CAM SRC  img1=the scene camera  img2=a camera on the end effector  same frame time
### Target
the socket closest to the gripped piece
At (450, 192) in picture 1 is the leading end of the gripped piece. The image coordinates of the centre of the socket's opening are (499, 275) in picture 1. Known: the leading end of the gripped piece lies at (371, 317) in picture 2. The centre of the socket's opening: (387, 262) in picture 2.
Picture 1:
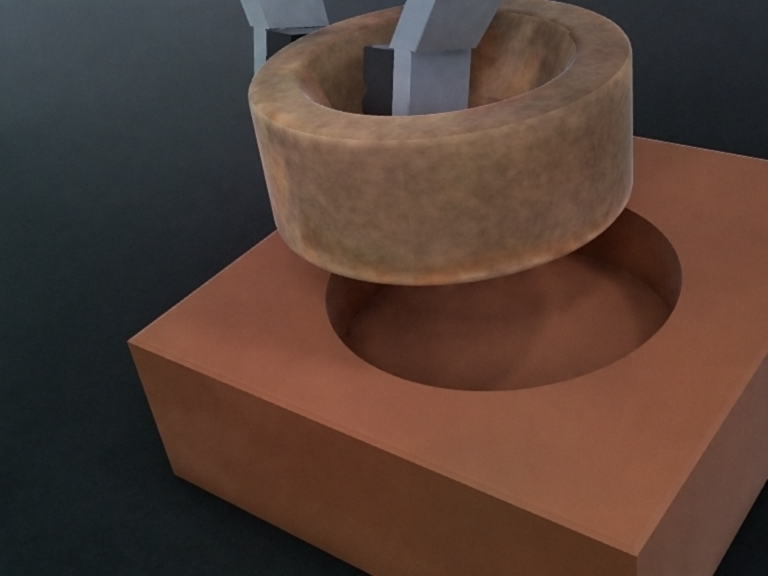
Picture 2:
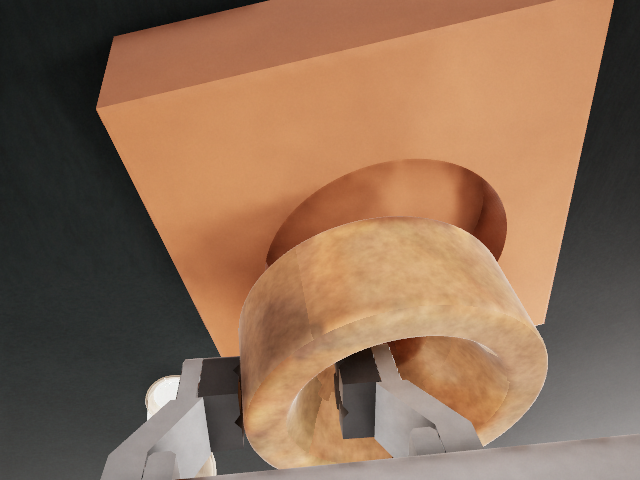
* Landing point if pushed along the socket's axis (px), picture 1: (459, 265)
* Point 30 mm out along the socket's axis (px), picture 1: (488, 157)
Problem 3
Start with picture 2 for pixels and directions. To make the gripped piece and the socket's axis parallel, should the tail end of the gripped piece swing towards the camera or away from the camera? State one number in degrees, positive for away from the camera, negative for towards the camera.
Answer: 2
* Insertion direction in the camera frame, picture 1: [0.14, 0.81, 0.56]
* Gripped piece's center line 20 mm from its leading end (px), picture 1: (441, 108)
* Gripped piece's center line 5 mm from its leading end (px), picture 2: (375, 330)
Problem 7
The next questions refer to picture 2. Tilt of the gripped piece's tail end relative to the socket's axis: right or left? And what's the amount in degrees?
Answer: 1° left
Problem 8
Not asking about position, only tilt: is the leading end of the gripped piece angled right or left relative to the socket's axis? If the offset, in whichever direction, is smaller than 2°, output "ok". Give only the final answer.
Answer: ok
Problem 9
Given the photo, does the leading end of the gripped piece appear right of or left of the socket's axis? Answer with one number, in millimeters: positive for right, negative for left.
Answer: -10.5
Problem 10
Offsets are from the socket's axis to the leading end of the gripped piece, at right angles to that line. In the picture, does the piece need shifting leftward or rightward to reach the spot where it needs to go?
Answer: It needs shifting rightward.
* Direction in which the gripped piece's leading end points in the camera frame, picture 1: [0.13, 0.84, 0.53]
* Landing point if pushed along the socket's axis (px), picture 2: (356, 271)
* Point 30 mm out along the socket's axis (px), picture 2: (417, 337)
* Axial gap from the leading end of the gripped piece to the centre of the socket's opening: 19.3 mm
